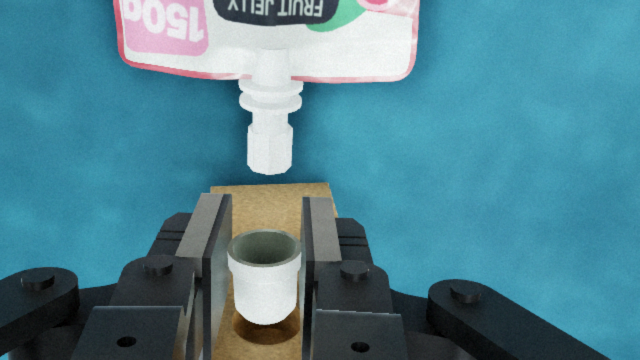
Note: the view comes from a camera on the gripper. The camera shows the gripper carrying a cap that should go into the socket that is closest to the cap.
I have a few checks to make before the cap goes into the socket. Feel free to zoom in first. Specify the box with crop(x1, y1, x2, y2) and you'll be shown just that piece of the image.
crop(200, 190, 370, 360)
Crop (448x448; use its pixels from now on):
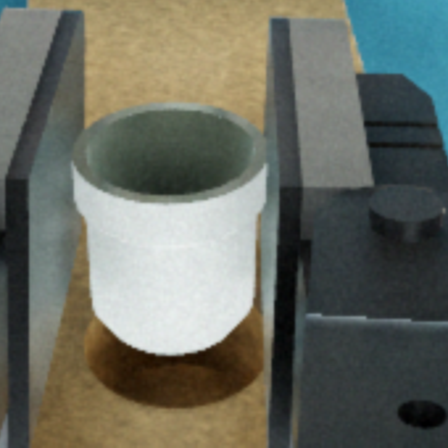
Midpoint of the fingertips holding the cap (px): [170, 147]
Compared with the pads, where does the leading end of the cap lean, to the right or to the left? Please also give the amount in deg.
Right, 1.5°
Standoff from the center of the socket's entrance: 1.4 mm
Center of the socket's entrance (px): [178, 341]
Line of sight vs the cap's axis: 54.2°
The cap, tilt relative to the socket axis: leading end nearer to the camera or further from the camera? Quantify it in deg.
Nearer, 3.9°
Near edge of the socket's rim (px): [178, 408]
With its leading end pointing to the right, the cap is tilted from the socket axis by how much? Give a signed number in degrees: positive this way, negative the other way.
0.2
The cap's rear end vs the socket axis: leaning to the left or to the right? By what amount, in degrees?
Left, 0.2°
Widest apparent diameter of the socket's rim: 188 px
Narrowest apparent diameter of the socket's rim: 127 px
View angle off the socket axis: 49.4°
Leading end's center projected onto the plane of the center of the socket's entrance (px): [173, 324]
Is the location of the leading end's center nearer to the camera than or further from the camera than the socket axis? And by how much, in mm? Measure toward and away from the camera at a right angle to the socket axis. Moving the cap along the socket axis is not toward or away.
Further, 2.3 mm
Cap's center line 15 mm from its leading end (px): [171, 168]
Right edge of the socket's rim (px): [274, 340]
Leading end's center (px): [173, 312]
